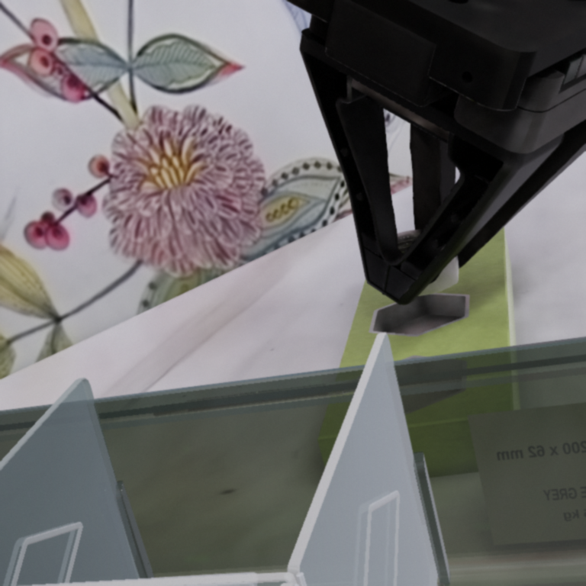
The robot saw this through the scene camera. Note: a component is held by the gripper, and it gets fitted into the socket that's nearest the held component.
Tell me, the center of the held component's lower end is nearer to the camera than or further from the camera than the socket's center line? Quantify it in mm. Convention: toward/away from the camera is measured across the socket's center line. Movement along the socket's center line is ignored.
Nearer, 2.3 mm
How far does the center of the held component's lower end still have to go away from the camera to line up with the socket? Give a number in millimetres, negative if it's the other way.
2.3
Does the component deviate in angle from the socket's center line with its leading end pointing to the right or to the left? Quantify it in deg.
Left, 5°
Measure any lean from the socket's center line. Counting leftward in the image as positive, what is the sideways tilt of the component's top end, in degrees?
-5°
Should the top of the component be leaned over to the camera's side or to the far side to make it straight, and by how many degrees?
To the far side, 4 degrees.
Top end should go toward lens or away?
away
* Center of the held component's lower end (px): (419, 280)
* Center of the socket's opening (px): (419, 313)
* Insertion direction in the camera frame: [0.24, 0.91, 0.33]
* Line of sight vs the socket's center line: 68°
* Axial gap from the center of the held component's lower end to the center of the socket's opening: 11.4 mm
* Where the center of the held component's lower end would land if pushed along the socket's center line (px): (427, 314)
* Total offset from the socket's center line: 3.1 mm
